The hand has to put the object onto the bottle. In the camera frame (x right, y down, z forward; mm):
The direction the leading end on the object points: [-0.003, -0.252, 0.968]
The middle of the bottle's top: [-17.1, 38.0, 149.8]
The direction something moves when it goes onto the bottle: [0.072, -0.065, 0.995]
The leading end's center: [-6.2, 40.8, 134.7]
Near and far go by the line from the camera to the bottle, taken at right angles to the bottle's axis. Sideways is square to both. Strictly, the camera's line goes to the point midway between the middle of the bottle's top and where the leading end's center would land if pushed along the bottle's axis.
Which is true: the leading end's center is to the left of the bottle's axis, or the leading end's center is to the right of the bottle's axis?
right
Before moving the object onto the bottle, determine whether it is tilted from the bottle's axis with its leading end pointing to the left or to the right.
left
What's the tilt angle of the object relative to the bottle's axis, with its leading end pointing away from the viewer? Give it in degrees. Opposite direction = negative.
-8
